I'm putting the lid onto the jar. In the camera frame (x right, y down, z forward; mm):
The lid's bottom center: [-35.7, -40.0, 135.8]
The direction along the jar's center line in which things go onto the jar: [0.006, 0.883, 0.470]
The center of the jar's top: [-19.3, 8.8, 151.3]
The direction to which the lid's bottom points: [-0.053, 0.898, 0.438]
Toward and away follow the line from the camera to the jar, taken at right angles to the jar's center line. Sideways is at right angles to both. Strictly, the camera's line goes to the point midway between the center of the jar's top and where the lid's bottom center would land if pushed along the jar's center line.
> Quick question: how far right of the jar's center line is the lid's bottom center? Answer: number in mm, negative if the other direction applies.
-14
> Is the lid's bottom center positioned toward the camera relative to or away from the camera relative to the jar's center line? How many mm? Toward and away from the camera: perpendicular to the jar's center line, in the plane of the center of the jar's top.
12 mm away
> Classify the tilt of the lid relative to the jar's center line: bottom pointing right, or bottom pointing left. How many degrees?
4 degrees left
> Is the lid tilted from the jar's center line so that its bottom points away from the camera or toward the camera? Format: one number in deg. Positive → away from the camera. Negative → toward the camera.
-1
